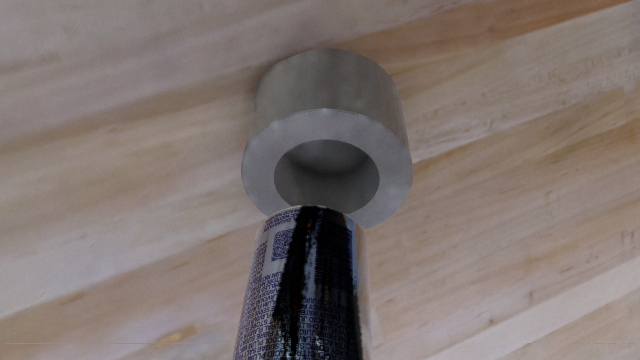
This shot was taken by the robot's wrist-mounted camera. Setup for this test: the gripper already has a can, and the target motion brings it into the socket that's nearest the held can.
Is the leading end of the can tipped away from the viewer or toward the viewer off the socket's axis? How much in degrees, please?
Away, 1°
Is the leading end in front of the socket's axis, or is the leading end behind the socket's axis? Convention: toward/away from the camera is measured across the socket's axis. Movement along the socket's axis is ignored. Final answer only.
Behind
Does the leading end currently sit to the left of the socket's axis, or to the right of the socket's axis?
Left
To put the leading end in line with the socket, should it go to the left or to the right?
Right
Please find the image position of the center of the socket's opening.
(326, 181)
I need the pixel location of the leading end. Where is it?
(312, 236)
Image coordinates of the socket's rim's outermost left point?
(273, 178)
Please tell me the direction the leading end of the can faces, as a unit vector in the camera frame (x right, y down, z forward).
[0.04, -0.67, 0.74]
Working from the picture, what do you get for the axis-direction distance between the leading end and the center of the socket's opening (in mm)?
32.0 mm
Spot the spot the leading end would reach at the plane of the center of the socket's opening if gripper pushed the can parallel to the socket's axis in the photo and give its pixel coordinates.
(315, 189)
